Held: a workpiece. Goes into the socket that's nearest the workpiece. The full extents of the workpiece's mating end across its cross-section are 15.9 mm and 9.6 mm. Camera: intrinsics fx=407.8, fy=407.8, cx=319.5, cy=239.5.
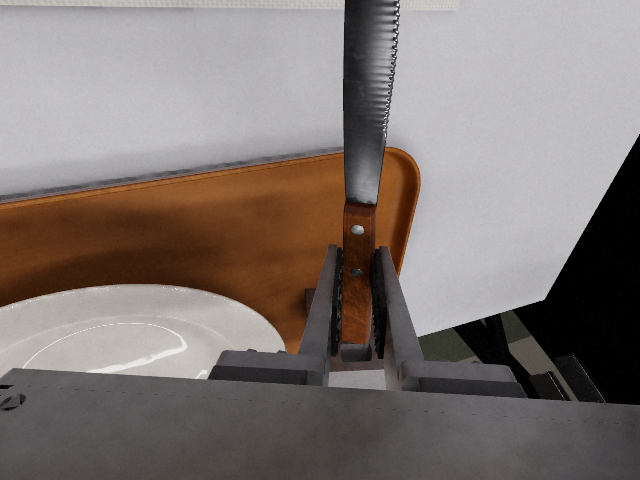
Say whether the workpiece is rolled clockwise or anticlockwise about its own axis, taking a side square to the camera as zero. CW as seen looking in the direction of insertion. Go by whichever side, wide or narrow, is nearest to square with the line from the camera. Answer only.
clockwise

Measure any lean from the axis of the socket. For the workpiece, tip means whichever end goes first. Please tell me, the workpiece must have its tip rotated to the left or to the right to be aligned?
To the left.

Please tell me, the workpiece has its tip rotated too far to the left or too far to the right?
Too far to the right.

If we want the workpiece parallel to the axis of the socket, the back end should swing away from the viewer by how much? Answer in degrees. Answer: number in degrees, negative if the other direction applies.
6

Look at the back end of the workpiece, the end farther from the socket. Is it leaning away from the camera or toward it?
Toward it

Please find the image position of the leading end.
[355, 336]

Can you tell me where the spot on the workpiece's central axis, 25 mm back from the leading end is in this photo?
[356, 310]

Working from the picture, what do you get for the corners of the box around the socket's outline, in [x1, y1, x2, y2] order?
[340, 343, 371, 362]

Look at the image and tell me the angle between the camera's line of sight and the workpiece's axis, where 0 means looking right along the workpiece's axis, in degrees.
33 degrees

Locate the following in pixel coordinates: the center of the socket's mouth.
[356, 352]

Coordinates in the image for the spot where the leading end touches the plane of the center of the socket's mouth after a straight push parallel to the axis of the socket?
[353, 352]

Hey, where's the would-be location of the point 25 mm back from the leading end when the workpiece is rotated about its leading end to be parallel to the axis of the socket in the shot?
[359, 307]

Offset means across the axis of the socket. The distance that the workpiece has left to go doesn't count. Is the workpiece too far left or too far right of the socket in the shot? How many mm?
Left, 2 mm

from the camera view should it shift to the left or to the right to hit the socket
to the right

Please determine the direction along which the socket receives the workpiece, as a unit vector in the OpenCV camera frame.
[-0.02, 0.78, 0.62]

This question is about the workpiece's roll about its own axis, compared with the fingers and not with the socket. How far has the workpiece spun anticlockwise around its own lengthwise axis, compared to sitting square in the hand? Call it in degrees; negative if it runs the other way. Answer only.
-9

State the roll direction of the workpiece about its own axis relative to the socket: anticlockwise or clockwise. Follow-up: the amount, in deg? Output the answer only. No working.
clockwise, 17 degrees

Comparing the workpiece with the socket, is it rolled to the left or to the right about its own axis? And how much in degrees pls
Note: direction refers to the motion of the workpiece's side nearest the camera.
left, 17 degrees

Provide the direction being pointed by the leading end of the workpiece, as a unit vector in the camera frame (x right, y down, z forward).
[0.04, 0.72, 0.69]

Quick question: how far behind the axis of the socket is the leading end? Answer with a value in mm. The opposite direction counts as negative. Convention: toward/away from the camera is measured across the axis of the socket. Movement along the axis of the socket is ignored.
-1
